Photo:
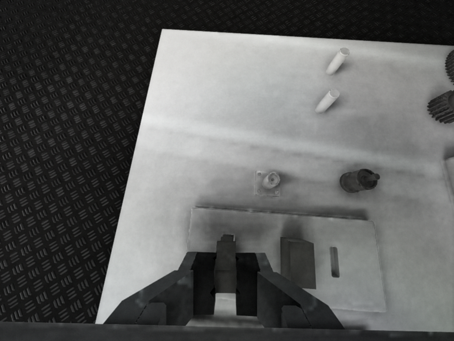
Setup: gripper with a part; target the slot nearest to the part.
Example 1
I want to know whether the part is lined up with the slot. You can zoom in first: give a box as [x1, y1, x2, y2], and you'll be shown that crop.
[180, 210, 280, 310]
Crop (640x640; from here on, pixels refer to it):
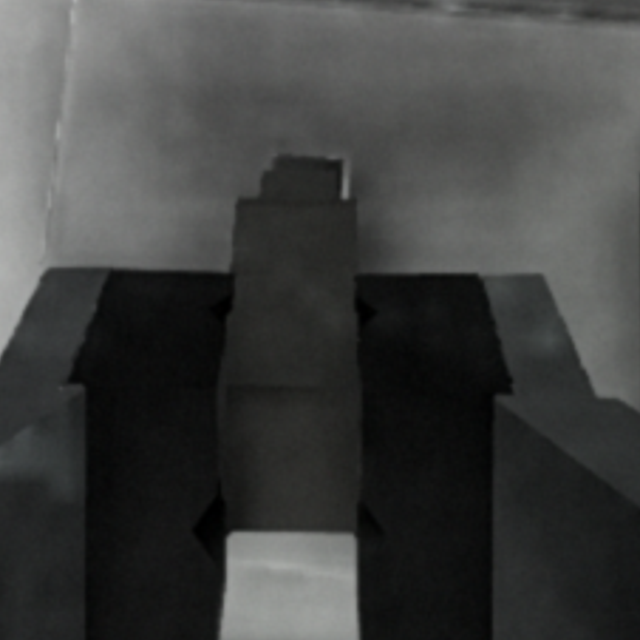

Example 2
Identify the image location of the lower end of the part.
(300, 271)

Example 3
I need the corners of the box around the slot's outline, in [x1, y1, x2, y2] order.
[255, 152, 350, 384]

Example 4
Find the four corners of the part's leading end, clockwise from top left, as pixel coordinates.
(262, 169), (336, 170), (337, 374), (263, 373)

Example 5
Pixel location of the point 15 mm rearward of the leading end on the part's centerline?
(295, 367)

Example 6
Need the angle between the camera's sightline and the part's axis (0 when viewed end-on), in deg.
26

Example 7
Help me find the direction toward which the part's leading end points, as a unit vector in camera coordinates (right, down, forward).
[0.02, 0.02, 1.00]

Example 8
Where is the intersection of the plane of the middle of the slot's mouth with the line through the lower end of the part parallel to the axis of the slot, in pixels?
(300, 262)

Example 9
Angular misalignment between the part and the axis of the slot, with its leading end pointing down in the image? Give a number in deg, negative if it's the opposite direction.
-13

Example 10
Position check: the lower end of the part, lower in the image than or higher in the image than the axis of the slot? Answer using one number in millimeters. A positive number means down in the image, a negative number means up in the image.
-0.3

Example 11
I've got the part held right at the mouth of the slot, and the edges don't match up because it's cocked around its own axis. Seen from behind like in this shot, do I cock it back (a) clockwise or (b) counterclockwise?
a

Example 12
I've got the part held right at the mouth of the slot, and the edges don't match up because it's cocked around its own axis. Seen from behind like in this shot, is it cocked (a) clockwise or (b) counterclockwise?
b

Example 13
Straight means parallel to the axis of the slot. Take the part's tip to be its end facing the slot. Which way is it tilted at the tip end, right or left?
right

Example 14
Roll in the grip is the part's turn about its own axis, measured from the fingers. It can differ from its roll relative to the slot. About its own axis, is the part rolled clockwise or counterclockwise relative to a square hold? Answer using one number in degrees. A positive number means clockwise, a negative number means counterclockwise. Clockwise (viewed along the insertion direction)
0

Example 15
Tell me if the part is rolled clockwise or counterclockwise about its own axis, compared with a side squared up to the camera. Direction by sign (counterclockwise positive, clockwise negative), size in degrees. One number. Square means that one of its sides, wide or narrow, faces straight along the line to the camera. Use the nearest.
+3
